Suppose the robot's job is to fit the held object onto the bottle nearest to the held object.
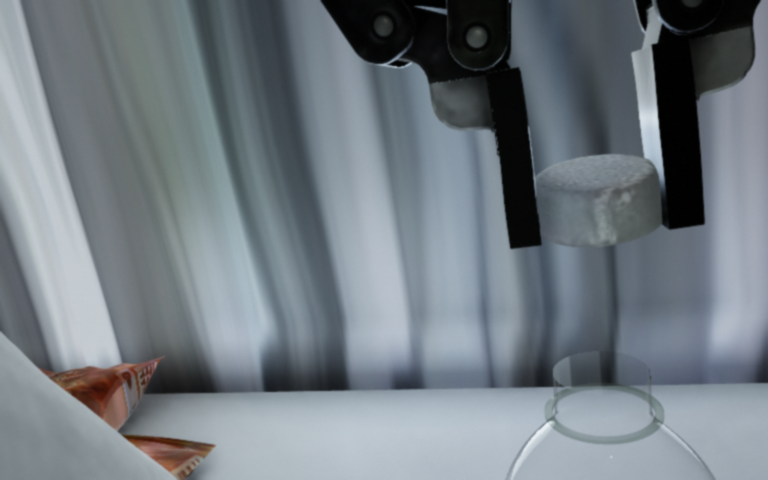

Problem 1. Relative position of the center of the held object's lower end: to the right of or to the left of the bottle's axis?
Right
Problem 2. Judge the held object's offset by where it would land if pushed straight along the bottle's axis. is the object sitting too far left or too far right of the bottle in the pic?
too far right
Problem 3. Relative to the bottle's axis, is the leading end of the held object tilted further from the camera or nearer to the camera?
Further
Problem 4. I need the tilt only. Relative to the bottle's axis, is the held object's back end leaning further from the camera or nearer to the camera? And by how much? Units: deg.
Nearer, 7 degrees
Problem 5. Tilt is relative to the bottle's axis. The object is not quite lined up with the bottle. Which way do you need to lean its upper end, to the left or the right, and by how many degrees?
To the right, 2°
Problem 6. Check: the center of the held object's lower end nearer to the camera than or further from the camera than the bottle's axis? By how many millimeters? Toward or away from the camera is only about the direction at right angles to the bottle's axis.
Further, 1.2 mm
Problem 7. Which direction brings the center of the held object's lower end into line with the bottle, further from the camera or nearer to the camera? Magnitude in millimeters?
Nearer, 1.2 mm
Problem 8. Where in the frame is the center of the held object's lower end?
(598, 221)
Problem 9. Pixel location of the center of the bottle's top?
(600, 371)
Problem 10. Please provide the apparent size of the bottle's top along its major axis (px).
97 px
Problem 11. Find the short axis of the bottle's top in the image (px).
43 px
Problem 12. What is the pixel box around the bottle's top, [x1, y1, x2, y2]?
[552, 351, 649, 394]
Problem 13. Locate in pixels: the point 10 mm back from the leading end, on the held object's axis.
(594, 180)
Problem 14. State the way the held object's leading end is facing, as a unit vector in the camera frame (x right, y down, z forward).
[0.21, 0.91, 0.36]
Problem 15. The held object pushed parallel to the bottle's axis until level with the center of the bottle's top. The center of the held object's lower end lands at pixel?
(607, 369)
